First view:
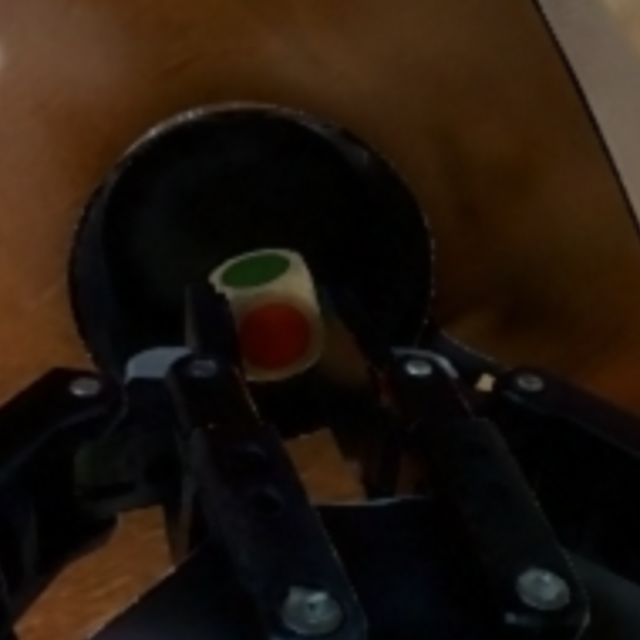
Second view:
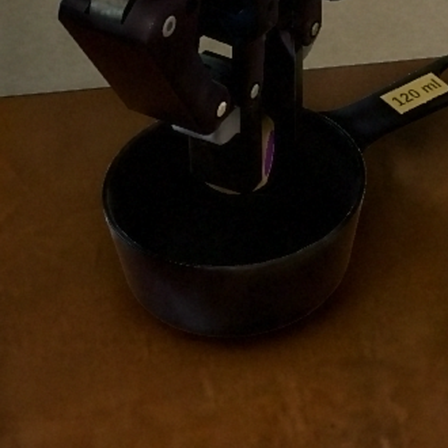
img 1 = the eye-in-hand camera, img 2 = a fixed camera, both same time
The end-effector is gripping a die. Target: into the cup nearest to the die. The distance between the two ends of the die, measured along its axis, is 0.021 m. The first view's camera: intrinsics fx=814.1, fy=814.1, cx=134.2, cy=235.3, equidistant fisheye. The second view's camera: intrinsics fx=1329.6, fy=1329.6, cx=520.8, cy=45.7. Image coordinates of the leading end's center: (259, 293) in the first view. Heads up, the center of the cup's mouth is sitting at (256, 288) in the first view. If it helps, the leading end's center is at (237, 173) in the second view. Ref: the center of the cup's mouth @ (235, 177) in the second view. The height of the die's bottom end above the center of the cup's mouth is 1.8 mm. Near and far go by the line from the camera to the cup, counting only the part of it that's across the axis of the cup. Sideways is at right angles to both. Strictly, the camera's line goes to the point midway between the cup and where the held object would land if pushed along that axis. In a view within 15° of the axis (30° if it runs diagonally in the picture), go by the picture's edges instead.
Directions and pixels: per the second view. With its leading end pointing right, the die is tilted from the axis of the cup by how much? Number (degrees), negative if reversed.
-1
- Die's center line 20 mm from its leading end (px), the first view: (272, 334)
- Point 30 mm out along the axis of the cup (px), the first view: (278, 349)
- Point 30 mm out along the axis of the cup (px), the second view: (233, 106)
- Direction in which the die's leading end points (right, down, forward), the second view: [-0.12, 0.79, 0.60]
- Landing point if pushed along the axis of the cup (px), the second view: (237, 177)
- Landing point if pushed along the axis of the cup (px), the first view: (258, 290)
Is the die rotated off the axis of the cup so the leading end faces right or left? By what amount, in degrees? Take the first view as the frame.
Right, 1°
